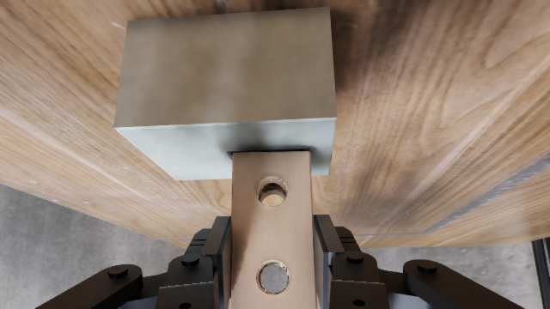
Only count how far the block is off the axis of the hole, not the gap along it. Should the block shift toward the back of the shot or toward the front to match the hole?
Toward the back
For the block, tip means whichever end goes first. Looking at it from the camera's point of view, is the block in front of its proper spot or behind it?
front
